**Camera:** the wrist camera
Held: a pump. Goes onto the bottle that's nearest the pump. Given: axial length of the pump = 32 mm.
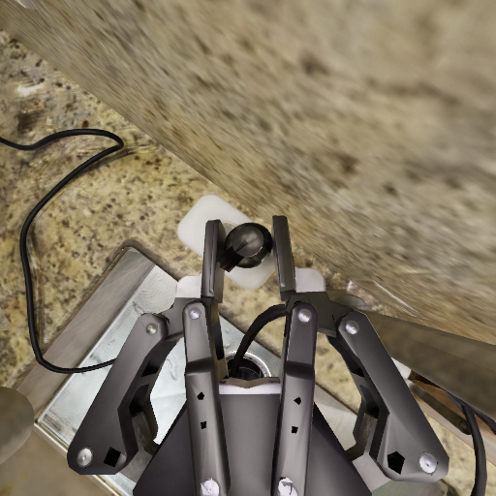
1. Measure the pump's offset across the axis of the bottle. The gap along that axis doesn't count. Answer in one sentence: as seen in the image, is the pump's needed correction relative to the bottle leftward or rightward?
Its needed correction is leftward.
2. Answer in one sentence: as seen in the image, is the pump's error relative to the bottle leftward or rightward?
Its error is rightward.
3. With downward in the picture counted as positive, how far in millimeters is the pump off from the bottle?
+6.5 mm
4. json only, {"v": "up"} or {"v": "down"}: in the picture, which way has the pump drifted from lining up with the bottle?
{"v": "down"}
